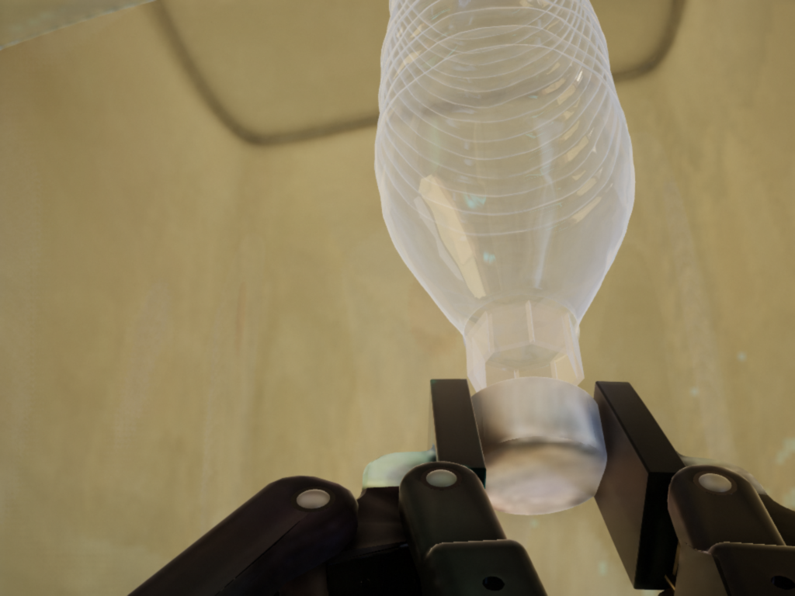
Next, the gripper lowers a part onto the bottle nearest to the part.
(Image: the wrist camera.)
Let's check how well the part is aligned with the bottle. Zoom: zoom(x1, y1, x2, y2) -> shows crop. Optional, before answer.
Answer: zoom(370, 270, 630, 530)
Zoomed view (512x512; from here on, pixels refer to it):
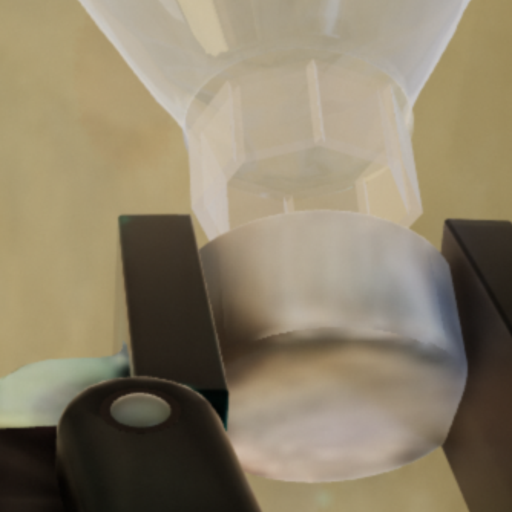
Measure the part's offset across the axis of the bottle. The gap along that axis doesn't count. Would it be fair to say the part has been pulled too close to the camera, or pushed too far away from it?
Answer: pushed
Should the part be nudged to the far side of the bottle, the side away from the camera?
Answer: No
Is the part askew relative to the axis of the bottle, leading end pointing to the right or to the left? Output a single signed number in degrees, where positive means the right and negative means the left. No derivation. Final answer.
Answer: -1
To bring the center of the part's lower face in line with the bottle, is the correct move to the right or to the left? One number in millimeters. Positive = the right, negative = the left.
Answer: 0.4
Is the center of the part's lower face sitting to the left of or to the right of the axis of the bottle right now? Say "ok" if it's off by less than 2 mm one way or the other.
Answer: ok
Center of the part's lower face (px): x=310, y=290
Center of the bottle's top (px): x=306, y=210
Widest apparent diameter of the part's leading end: 284 px
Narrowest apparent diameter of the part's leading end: 164 px
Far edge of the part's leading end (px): x=318, y=368
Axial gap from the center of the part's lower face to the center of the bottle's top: 6.7 mm
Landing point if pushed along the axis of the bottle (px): x=305, y=237
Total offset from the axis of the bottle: 4.4 mm
